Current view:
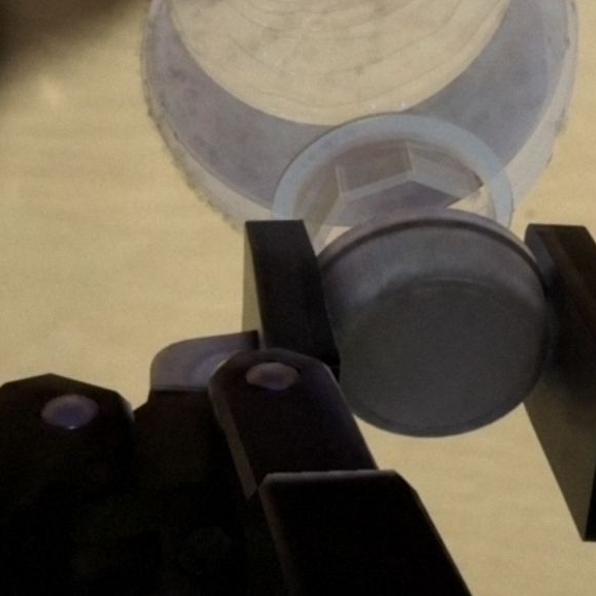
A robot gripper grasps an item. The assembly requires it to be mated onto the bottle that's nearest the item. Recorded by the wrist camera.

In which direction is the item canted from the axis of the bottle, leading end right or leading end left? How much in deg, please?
Left, 1 degree
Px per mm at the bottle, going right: 8.1
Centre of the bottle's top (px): [404, 253]

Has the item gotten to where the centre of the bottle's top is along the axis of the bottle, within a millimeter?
No

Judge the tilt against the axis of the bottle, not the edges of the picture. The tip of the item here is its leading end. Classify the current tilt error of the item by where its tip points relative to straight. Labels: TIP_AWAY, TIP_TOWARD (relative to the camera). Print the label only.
TIP_AWAY
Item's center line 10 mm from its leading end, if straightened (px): [430, 355]

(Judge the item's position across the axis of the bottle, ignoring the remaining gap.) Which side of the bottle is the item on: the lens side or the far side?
the far side

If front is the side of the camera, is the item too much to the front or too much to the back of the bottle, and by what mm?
Too much to the back, 2.2 mm.
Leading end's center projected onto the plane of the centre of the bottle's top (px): [410, 267]
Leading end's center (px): [418, 302]
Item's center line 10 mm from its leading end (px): [431, 353]
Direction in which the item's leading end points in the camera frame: [-0.01, -0.52, 0.85]
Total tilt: 2 degrees
